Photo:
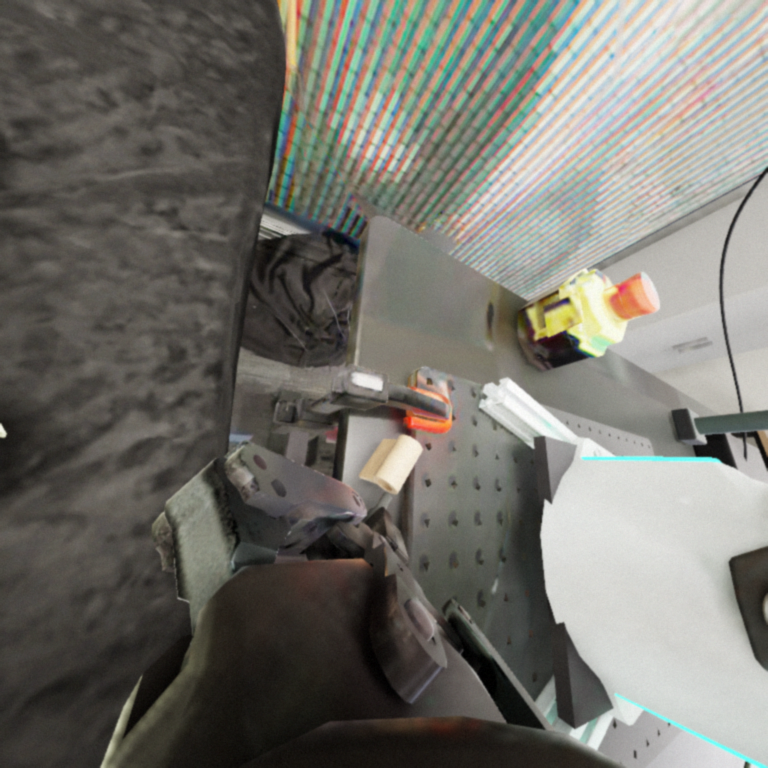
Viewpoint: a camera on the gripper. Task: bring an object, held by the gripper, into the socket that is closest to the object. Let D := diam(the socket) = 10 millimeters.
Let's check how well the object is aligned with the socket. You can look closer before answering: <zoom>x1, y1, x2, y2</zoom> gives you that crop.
<zoom>330, 450, 430, 550</zoom>
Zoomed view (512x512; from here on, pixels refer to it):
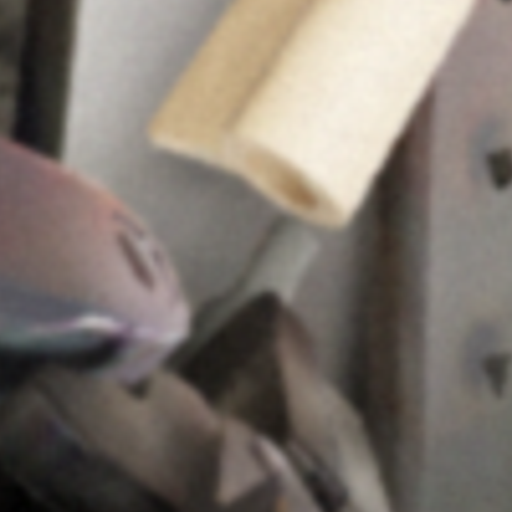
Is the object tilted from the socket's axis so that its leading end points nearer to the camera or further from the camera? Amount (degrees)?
6° further
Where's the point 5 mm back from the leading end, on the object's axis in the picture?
[273, 268]
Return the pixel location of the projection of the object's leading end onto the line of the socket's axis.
[265, 206]
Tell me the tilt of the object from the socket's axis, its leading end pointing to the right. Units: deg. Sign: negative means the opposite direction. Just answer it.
-1
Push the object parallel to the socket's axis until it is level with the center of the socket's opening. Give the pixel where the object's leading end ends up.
[310, 206]
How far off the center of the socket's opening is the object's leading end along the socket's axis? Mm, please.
3.4 mm
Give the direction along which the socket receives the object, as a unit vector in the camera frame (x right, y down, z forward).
[0.53, -0.67, 0.53]
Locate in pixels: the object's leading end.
[295, 231]
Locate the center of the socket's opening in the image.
[281, 181]
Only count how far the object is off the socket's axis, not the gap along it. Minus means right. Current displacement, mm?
-4.4 mm
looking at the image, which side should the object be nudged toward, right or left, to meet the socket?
left
